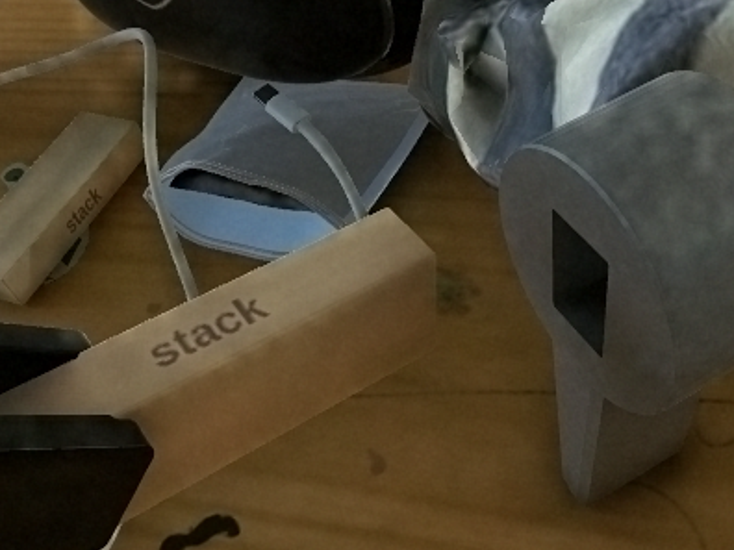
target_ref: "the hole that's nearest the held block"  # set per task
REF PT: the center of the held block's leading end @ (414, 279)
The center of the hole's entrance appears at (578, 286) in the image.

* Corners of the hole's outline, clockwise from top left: (552, 207), (609, 263), (602, 359), (553, 305)
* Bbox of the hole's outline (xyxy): [552, 207, 609, 359]
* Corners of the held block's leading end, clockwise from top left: (388, 204), (437, 253), (437, 349), (394, 302)
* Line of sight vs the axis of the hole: 67°
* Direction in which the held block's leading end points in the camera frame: [0.81, -0.47, 0.35]
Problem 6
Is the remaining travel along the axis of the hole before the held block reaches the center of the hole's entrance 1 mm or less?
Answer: No
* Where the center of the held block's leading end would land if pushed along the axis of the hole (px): (522, 223)
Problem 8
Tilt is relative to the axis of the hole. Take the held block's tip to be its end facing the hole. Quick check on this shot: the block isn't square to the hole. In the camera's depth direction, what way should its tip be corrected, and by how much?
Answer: Toward the camera, 9°
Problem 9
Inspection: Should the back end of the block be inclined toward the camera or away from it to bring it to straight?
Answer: The back end should be inclined 9° away from the camera.
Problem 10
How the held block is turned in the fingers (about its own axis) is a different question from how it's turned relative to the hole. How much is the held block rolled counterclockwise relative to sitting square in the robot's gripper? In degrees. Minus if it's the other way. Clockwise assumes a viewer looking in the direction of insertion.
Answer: 0
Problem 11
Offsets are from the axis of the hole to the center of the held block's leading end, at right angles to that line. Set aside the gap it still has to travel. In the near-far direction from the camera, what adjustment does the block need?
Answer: Move it nearer the camera.
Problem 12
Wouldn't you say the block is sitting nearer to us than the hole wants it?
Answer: No
